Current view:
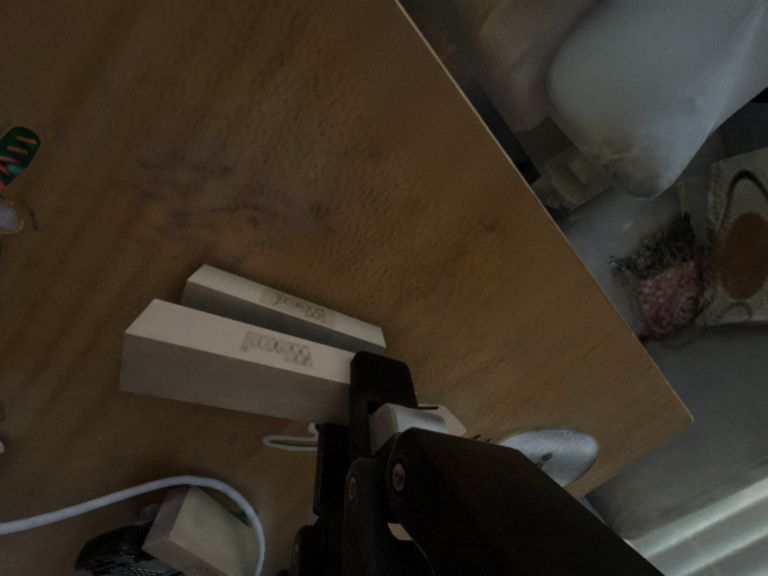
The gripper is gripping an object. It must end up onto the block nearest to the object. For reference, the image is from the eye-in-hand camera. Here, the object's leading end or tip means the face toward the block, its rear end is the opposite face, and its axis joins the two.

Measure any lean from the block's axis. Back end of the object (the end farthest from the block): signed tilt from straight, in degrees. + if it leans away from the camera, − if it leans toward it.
8°
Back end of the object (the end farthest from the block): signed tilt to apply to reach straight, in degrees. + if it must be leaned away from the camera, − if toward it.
-8°
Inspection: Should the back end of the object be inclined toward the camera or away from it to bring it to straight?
The back end should be inclined 8° toward the camera.
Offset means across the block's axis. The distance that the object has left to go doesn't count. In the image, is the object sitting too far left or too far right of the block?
Left
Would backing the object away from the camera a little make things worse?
Yes
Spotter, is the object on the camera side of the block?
No
